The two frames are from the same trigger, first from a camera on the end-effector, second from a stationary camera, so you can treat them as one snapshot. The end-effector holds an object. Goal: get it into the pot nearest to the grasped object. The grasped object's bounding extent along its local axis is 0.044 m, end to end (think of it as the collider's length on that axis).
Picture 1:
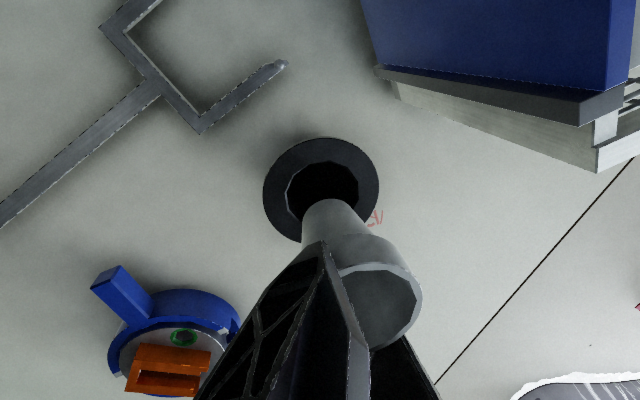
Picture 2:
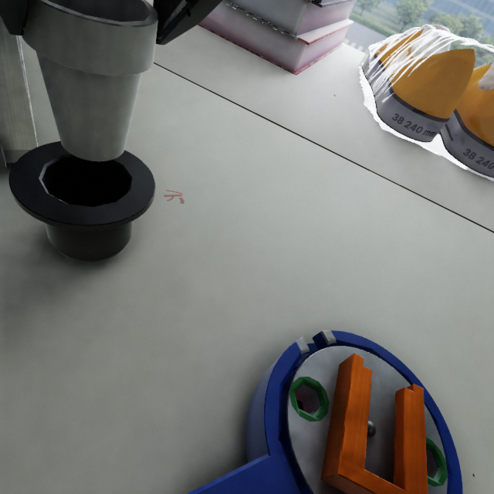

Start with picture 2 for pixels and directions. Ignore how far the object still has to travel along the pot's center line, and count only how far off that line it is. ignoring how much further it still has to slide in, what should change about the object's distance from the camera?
make it farther

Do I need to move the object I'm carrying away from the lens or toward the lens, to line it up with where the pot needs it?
I need to move it away from the lens.

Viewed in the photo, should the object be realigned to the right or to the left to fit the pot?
Left

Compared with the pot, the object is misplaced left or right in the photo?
Right
